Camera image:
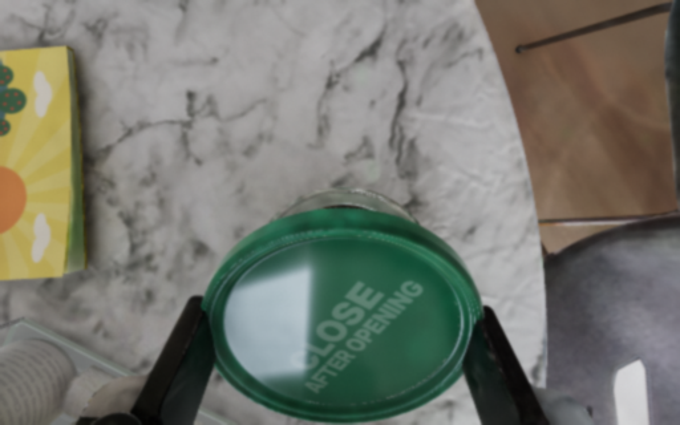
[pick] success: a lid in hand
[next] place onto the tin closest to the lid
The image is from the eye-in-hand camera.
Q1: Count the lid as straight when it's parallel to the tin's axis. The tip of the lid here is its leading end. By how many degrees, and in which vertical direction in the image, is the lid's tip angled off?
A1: 27° up

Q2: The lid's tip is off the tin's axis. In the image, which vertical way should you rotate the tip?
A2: Down

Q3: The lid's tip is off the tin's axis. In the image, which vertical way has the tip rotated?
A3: Up

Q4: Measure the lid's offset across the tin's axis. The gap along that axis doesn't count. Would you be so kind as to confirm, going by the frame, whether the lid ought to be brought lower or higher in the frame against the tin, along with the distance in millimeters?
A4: Higher, 3.9 mm

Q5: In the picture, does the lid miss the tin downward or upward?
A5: It misses downward in the picture.
